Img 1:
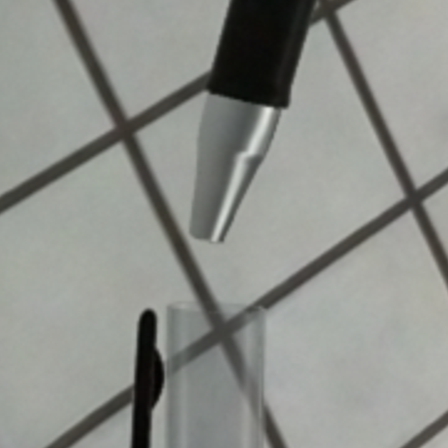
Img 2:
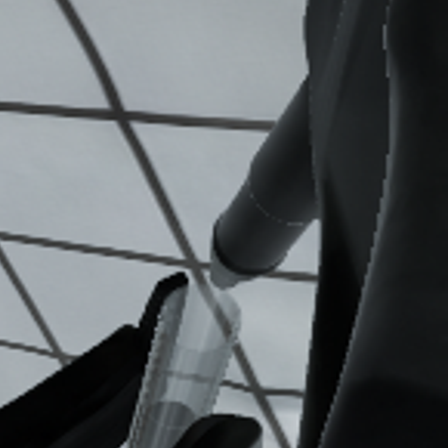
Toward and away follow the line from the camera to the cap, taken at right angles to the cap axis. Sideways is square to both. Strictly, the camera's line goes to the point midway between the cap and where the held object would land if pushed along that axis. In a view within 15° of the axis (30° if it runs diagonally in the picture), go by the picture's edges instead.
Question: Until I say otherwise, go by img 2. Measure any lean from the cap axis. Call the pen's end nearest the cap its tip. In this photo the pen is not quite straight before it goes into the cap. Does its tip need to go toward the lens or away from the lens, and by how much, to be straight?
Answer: Toward the lens, 14°

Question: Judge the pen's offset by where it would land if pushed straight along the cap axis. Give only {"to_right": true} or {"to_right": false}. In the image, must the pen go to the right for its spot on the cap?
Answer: {"to_right": false}

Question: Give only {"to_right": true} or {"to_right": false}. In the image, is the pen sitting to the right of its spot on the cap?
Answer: {"to_right": true}

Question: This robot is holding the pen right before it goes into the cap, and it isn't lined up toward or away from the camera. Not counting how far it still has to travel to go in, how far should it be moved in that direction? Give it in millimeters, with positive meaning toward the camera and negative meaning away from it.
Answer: +2.4 mm

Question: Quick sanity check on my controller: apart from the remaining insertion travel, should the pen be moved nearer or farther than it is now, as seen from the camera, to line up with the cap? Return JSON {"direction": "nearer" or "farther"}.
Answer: {"direction": "nearer"}

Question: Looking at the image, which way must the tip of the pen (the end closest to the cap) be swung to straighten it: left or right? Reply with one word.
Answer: right

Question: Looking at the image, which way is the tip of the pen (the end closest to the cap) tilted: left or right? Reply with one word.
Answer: left

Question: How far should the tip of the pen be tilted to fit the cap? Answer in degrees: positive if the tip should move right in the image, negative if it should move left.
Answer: +6°
